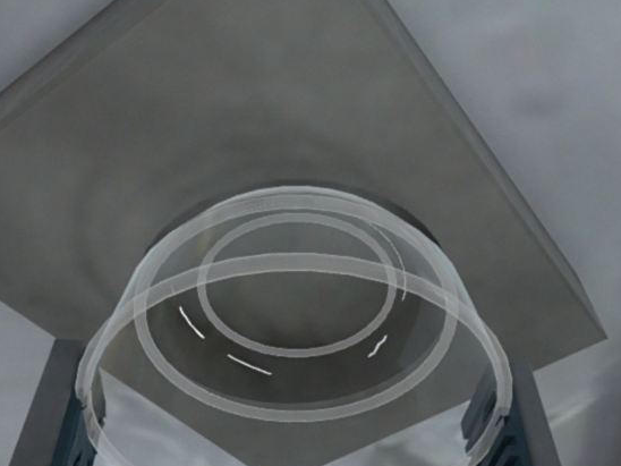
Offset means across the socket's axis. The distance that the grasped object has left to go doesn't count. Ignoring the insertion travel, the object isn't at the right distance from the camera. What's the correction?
Move it farther from the camera.
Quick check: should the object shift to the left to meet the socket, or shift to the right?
It should shift to the left.
